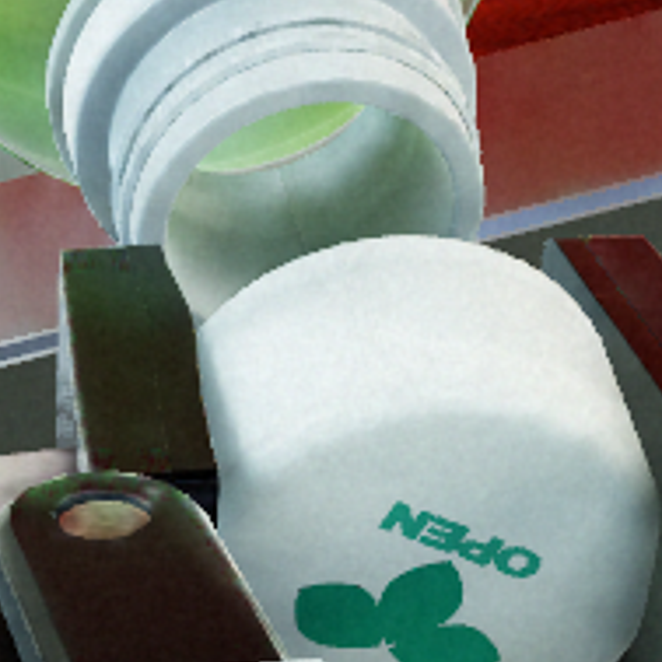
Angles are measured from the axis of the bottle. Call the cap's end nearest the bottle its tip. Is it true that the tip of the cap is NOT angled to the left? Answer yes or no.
yes

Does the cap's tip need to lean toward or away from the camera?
It needs to lean toward the camera.
